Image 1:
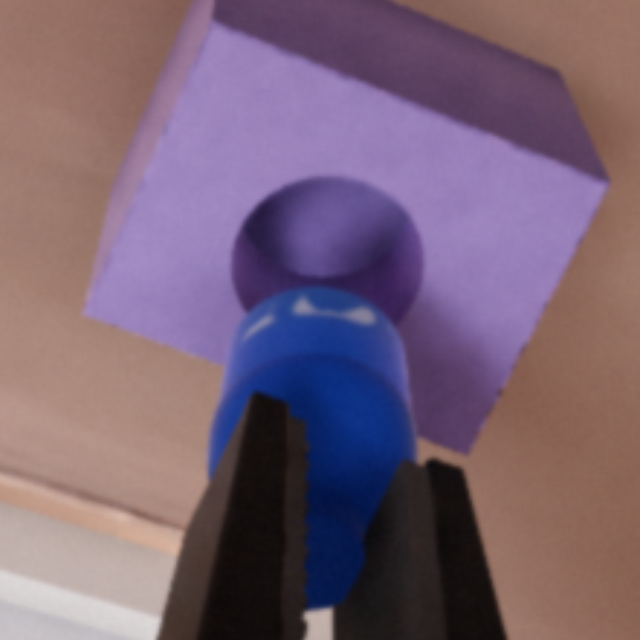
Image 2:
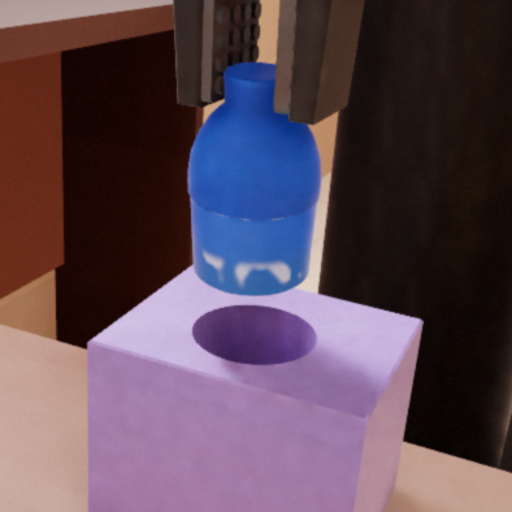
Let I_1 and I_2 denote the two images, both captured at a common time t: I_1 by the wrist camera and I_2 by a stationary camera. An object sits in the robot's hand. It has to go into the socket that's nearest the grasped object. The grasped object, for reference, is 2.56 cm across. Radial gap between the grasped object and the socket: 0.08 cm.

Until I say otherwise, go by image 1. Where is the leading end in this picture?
(316, 360)
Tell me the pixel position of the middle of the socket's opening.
(328, 265)
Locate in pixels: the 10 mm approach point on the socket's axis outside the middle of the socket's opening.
(329, 297)
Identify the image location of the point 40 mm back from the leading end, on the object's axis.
(308, 562)
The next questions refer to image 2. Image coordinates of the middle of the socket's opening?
(254, 332)
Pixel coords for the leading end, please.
(251, 268)
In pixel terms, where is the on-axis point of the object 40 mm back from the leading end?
(258, 76)
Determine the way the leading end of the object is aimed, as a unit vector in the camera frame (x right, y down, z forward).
[-0.06, 0.88, 0.48]
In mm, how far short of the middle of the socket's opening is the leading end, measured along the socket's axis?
17.6 mm
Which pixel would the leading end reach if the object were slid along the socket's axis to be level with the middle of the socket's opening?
(245, 344)
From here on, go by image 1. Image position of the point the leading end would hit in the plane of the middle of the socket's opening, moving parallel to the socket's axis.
(313, 300)
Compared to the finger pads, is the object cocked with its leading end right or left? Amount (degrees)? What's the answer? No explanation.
left, 2 degrees
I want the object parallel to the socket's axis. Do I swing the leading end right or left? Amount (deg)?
left, 3 degrees
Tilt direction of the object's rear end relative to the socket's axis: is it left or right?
left
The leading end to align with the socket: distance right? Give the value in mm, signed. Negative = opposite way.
+2.2
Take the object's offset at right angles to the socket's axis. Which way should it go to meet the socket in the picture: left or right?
Right
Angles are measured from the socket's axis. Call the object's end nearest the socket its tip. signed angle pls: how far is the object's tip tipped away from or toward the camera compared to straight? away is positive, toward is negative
-5°
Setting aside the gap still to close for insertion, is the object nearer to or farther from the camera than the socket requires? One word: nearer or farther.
farther
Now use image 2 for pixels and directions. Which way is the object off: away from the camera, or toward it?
toward
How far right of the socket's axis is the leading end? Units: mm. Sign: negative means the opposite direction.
-1.8
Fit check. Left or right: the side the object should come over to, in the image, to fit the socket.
Right
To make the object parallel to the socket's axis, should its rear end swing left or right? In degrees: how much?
right, 2 degrees
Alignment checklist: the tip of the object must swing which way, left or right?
left
